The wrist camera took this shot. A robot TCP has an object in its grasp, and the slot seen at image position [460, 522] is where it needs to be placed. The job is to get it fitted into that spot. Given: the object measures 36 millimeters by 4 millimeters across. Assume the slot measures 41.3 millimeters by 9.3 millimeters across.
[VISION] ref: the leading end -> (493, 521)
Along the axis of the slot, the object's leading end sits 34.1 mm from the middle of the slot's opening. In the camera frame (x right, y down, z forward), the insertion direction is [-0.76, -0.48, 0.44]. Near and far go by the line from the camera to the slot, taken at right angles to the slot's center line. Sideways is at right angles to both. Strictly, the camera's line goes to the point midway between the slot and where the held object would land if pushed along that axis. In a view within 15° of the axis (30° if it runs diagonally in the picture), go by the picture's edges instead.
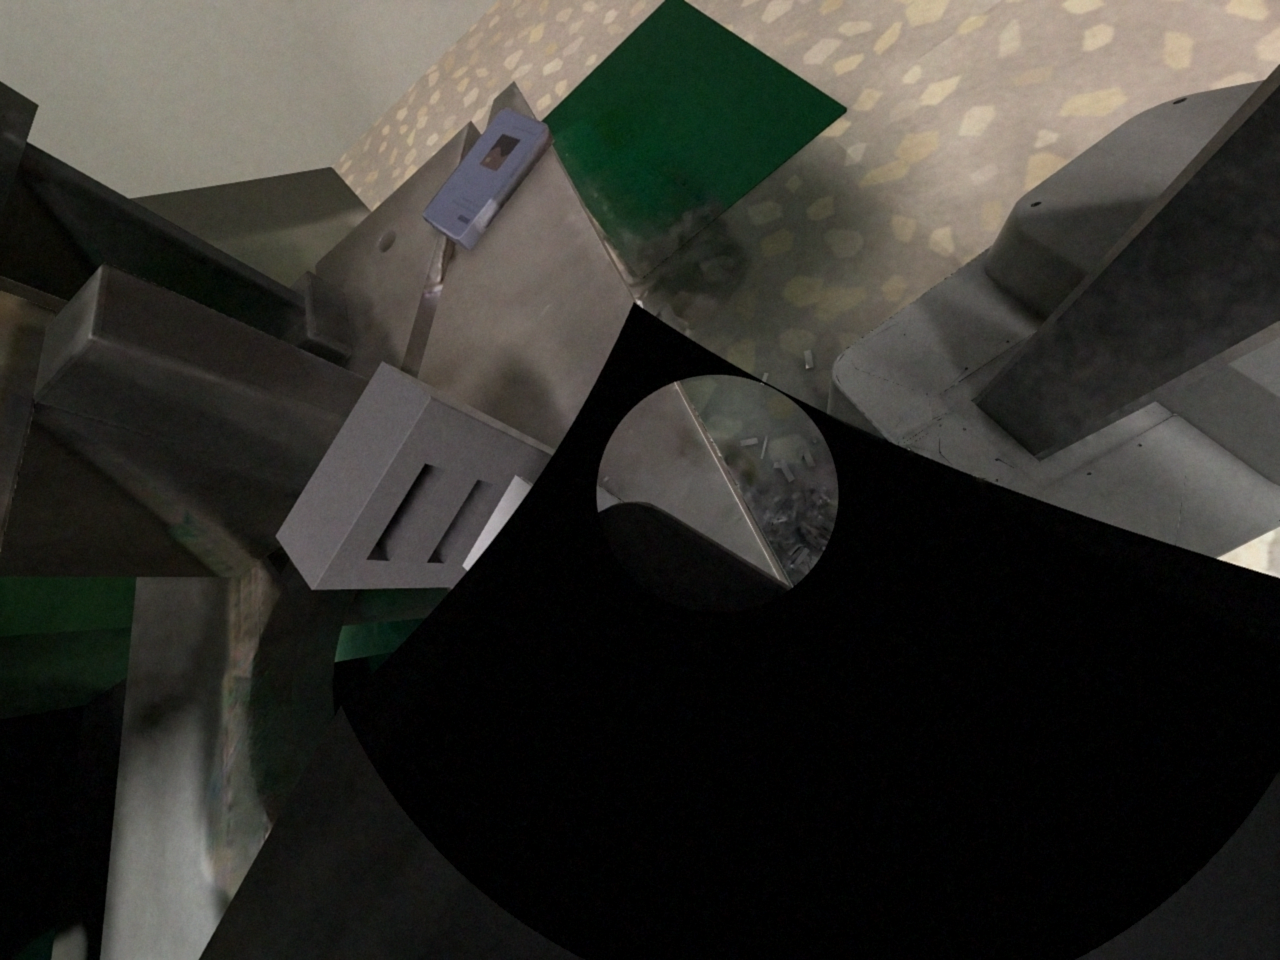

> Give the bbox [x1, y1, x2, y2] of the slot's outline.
[426, 479, 493, 563]

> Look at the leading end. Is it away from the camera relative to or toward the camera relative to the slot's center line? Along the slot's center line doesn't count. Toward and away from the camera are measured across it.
toward

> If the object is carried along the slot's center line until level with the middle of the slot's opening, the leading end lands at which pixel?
(439, 474)

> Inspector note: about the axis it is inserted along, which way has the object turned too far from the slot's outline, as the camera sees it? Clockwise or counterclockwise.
counterclockwise

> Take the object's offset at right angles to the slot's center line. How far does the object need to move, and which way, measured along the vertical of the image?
8.1 mm toward the bottom

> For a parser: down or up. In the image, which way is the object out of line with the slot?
up
